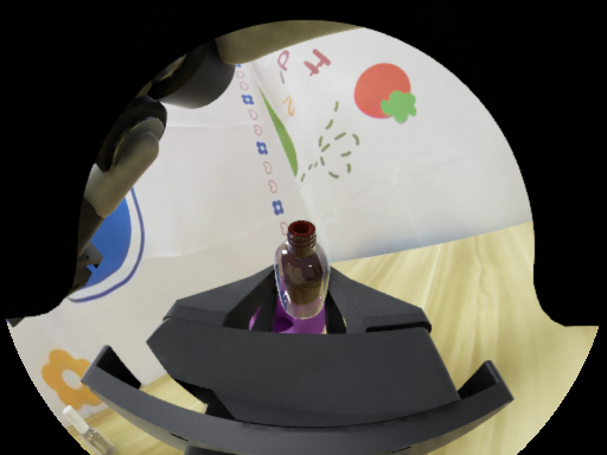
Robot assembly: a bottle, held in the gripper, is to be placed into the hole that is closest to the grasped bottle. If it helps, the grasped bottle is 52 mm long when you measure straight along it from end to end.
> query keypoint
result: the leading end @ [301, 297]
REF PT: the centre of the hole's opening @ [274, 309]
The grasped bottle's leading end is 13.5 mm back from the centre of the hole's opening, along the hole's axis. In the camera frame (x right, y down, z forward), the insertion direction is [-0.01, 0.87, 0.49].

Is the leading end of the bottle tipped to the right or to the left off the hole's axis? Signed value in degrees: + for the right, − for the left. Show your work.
Leading end at [301, 297]
50 mm back along its center line: [301, 232]
If it were straight, that would be at [301, 223]
The difference has a component of 1.5 px to the left
At about 2.22 px/mm, that's 1.5 / 2.22 = 0.7 mm
Its rear end leans asin(0.7 / 50) = 1° that way, so its leading end points to the right
=> 1

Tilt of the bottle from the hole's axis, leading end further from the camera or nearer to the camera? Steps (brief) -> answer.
If it were straight, the bottle would be seen about 42° from end-on
It's seen about 34° from end-on
Its rear end leans 42 - 34 = 8° nearer to the camera, so its leading end points further from the camera
=> further

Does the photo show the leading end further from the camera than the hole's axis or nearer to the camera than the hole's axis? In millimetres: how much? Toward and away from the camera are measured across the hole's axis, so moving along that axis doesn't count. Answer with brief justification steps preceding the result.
Leading end at [301, 297], hole at [274, 309]
Gap along the axis ≈ 13.5 mm
Pushed straight in, it lands at [301, 310]
Its miss has a component of 2.5 px nearer to the camera
Scale that way ≈ 1.19 px/mm
Offset = 2.5 / 1.19 = 2.1 mm
=> nearer, 2.1 mm

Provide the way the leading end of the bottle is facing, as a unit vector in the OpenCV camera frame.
[-0.01, 0.79, 0.61]

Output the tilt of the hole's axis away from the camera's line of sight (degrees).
39°
